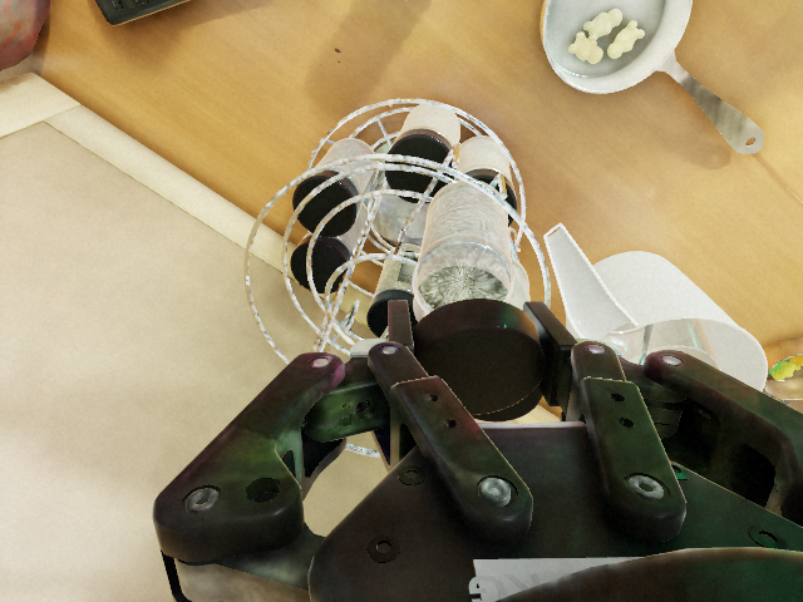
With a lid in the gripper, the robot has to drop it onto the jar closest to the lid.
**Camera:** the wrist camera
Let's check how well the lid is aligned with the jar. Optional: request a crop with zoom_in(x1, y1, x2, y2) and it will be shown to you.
zoom_in(370, 150, 680, 460)
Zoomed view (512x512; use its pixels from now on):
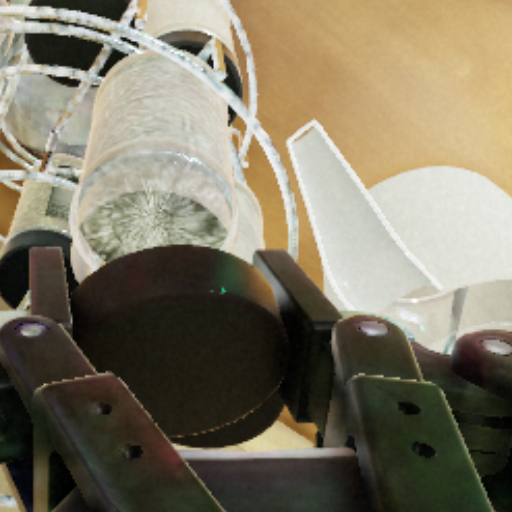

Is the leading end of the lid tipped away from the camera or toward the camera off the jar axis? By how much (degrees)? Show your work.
If it were straight, the lid would be seen about 40° from end-on
It's seen about 48° from end-on
Its rear end leans 48 - 40 = 8° away from the camera, so its leading end points toward the camera
So: Toward, 8 deg

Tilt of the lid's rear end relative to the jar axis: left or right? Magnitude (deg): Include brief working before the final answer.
Leading end at (166, 324)
10 mm back along its center line: (173, 361)
If it were straight, that would be at (165, 357)
The difference has a component of 8.2 px right
At about 5.13 px/mm, that's 8.2 / 5.13 = 1.6 mm
Its rear end leans asin(1.6 / 10) = 9° that way, so its leading end points left
So: Right, 9 deg

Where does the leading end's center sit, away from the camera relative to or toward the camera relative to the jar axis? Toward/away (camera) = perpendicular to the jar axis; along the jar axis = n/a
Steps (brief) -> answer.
Leading end at (166, 324), jar at (153, 228)
Gap along the axis ≈ 44.8 mm
Pushed straight on, it lands at (169, 210)
Its miss has a component of 18.4 px toward the camera
Scale that way ≈ 3.28 px/mm
Offset = 18.4 / 3.28 = 5.6 mm
So: Toward

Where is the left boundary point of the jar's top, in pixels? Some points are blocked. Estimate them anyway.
(69, 224)

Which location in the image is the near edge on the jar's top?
(155, 152)

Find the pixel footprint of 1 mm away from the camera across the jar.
3.2

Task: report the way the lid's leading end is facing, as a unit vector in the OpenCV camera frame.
[-0.03, -0.66, 0.75]

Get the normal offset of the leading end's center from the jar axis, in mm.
6.9 mm
